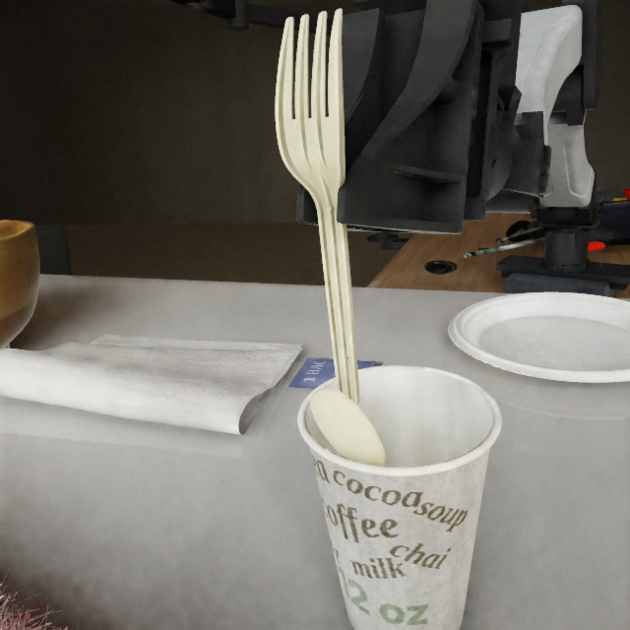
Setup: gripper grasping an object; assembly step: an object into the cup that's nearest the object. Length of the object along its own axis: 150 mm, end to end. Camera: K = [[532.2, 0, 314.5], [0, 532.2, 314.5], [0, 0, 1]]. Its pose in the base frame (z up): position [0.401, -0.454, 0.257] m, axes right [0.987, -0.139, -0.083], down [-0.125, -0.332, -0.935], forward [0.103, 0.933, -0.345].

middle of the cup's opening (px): [398, 408]
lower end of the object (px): [349, 402]
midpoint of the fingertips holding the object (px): [321, 204]
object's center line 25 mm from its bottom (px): [344, 352]
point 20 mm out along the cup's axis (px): [397, 367]
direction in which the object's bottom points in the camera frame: [0.11, 0.90, 0.41]
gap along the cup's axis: 5 mm
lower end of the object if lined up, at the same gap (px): [398, 397]
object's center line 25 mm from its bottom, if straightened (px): [345, 350]
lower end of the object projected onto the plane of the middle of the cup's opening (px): [350, 413]
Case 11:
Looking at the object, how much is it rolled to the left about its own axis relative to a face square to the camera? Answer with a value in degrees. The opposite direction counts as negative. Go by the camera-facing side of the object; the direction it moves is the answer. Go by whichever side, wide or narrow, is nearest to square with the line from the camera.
27
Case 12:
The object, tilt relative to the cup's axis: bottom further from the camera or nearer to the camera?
further
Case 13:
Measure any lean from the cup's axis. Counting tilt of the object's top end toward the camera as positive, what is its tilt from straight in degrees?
4°
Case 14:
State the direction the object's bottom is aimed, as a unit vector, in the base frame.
[0.04, 0.07, -1.00]
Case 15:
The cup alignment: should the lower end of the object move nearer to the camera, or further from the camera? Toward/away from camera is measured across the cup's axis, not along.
further
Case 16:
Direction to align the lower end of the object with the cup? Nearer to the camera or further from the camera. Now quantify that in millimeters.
further, 3 mm
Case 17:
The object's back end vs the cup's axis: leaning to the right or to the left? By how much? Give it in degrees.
left, 1°
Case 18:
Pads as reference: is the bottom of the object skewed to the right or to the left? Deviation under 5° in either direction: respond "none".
none
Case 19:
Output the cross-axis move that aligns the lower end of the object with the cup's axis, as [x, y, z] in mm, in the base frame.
[21.5, -1.8, 0.0]
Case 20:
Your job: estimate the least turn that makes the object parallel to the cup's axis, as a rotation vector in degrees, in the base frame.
[-4, 2, 0]
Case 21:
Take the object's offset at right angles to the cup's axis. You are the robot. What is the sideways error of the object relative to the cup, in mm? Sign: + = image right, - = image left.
-21 mm
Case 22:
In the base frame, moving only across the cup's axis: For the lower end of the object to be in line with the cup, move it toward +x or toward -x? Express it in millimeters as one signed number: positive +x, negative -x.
21
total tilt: 4°
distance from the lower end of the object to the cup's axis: 22 mm
